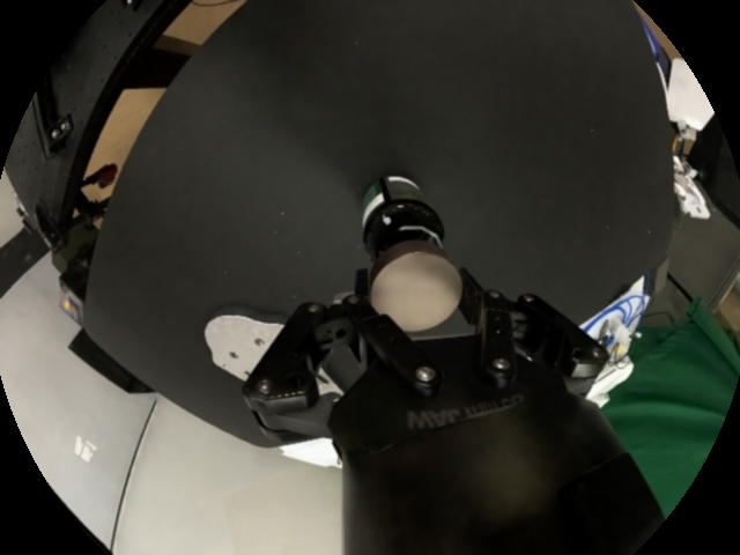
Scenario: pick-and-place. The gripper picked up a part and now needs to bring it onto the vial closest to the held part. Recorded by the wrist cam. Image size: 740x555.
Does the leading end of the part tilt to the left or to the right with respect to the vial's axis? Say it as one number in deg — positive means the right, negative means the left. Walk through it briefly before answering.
Leading end at (412, 280)
10 mm back along its center line: (415, 288)
If it were straight, that would be at (415, 289)
The difference has a component of 0.3 px to the right
At about 1.68 px/mm, that's 0.3 / 1.68 = 0.2 mm
Its tail end leans asin(0.2 / 10) = 1° that way, so its leading end points to the left
So: -1

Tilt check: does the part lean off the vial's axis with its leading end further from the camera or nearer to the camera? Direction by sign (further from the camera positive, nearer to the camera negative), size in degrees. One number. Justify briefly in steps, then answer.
Leading end at (412, 280)
10 mm back along its center line: (415, 288)
If it were straight, that would be at (415, 289)
The difference has a component of 1.1 px nearer to the camera
At about 1.3 px/mm, that's 1.1 / 1.3 = 0.8 mm
Its tail end leans asin(0.8 / 10) = 5° that way, so its leading end points further from the camera
So: +5

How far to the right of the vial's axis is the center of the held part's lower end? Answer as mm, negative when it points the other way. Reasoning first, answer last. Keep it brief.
Leading end at (412, 280), vial at (410, 257)
Gap along the axis ≈ 20.4 mm
Pushed straight on, it lands at (407, 262)
Its miss has a component of 4.0 px to the left
Scale that way ≈ 1.45 px/mm
Offset = 4.0 / 1.45 = 2.8 mm
So: -2.8

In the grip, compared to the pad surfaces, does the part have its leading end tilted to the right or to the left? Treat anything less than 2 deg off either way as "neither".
neither

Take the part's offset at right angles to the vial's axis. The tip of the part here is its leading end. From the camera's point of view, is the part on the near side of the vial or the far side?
The far side.
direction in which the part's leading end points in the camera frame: [-0.03, -0.50, 0.86]
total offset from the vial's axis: 4.3 mm
